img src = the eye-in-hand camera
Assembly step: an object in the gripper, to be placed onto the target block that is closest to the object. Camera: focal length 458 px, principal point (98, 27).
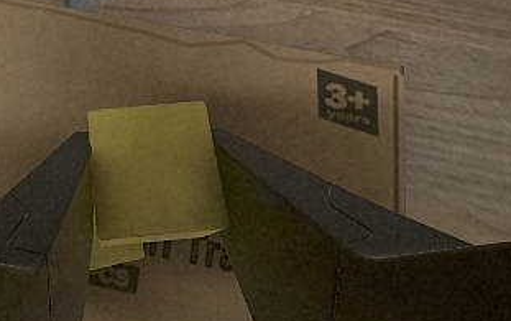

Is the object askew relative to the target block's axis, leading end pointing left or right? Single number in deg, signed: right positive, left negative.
0

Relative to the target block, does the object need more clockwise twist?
No.

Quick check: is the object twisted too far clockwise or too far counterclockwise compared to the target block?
clockwise

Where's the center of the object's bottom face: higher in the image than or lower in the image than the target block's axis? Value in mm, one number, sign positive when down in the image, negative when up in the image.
-10.0

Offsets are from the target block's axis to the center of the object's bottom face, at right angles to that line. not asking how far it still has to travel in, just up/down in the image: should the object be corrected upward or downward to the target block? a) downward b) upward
a

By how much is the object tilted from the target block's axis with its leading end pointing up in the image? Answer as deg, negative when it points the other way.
-10

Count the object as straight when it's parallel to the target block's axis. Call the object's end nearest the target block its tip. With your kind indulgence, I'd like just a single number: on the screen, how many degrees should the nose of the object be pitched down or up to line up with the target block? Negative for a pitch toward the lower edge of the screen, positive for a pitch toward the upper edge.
+10°

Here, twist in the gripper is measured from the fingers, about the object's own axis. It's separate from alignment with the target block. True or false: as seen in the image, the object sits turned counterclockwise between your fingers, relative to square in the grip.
True

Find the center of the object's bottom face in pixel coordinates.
(145, 185)

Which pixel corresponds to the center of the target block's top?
(92, 220)

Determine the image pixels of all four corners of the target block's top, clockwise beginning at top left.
(40, 184), (125, 165), (145, 258), (56, 279)

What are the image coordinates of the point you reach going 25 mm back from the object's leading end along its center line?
(154, 165)

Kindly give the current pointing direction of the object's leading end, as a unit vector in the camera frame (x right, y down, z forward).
[0.02, 0.47, 0.88]

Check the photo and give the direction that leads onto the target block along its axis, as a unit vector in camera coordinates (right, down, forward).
[0.01, 0.30, 0.95]

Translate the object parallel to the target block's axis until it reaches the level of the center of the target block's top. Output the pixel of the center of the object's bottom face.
(138, 183)

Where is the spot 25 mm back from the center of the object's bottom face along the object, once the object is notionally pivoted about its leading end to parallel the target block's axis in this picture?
(156, 189)
